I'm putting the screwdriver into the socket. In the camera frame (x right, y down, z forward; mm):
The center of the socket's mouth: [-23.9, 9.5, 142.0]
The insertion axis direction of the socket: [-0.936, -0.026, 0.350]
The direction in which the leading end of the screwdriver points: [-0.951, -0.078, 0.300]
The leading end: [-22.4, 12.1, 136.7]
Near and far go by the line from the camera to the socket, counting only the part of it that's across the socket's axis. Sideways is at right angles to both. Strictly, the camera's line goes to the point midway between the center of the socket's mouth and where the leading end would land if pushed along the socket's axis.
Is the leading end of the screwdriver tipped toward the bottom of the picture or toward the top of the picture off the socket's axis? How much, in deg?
up, 3°
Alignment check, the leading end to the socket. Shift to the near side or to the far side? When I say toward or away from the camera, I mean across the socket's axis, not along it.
far side
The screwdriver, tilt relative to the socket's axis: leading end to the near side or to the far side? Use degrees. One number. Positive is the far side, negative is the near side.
-3
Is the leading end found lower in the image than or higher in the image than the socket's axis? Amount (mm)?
lower, 3.0 mm
